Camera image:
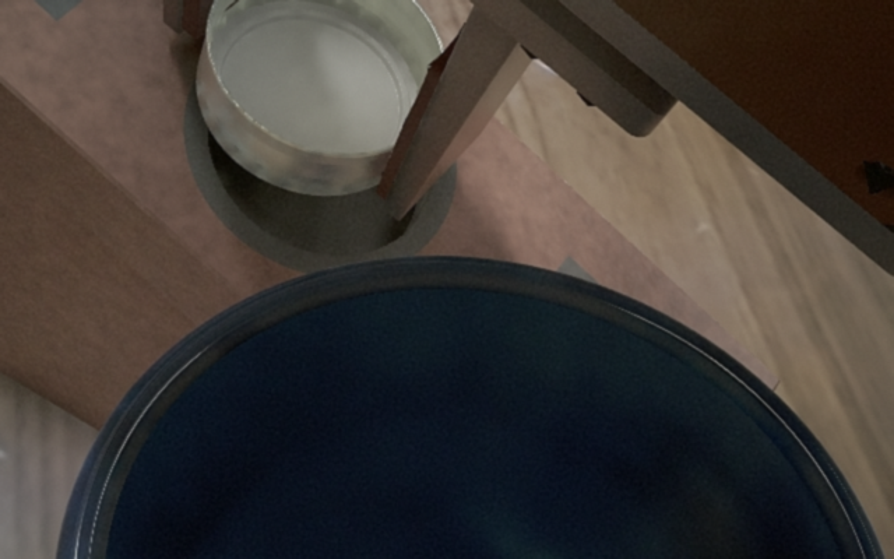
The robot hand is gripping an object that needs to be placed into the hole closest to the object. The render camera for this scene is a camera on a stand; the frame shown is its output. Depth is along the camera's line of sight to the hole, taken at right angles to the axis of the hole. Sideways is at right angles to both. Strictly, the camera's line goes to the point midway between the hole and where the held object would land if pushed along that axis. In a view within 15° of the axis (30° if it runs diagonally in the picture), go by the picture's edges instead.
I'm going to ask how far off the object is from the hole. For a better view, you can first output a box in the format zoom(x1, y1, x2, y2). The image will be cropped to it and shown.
zoom(0, 0, 520, 520)
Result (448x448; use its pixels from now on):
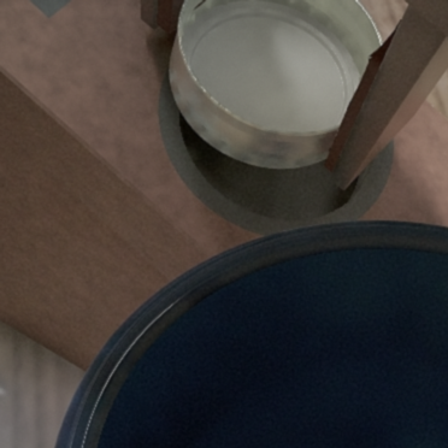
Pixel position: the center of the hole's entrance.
(280, 124)
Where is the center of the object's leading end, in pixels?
(267, 84)
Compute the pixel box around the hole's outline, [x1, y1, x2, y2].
[178, 33, 375, 220]
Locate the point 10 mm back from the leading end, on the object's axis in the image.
(279, 54)
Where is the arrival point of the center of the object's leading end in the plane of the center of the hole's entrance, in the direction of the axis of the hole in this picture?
(262, 92)
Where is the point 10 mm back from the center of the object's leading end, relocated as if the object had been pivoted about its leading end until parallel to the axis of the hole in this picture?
(283, 59)
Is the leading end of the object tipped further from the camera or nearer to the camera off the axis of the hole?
Nearer
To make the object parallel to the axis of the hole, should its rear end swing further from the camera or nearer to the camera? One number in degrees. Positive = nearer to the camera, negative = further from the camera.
3
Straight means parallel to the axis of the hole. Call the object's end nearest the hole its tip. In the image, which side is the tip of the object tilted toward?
Right
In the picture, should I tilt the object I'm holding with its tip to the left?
Yes
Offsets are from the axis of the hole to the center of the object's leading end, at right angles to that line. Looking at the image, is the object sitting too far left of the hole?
Yes
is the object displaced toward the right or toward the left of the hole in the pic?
toward the left
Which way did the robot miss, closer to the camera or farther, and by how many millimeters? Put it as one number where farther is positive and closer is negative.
+3.6 mm
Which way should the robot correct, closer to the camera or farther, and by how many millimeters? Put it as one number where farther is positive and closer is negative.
-3.6 mm
